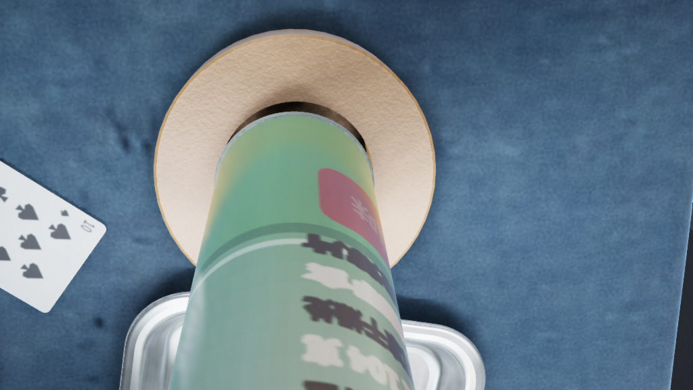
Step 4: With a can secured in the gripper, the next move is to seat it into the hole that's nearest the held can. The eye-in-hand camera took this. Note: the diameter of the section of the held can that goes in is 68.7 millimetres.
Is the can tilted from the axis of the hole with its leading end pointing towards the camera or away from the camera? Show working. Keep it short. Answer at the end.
Leading end at (294, 185)
50 mm back along its center line: (294, 245)
If it were straight, that would be at (296, 224)
The difference has a component of 21.0 px away from the camera
At about 2.53 px/mm, that's 21.0 / 2.53 = 8.3 mm
Its tail end leans asin(8.3 / 50) = 10° that way, so its leading end points towards the camera
Answer: Towards
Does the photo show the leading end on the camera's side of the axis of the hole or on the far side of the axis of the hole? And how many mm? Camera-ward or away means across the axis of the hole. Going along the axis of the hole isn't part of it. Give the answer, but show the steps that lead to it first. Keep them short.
Leading end at (294, 185), hole at (296, 177)
Gap along the axis ≈ 17.3 mm
Pushed straight in, it lands at (294, 175)
Its miss has a component of 2.5 px towards the camera
Scale that way ≈ 2.11 px/mm
Offset = 2.5 / 2.11 = 1.2 mm
Answer: 1.2 mm to the camera's side
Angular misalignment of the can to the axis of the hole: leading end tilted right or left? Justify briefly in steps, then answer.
Leading end at (294, 185)
50 mm back along its center line: (294, 245)
If it were straight, that would be at (296, 224)
The difference has a component of 4.0 px left
At about 2.7 px/mm, that's 4.0 / 2.7 = 1.5 mm
Its tail end leans asin(1.5 / 50) = 2° that way, so its leading end points right
Answer: Right
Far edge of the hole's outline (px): (301, 248)
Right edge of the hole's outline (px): (373, 173)
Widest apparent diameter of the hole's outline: 154 px
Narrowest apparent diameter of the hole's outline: 147 px
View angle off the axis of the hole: 16°
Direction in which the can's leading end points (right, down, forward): [-0.06, -0.45, 0.89]
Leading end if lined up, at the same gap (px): (297, 188)
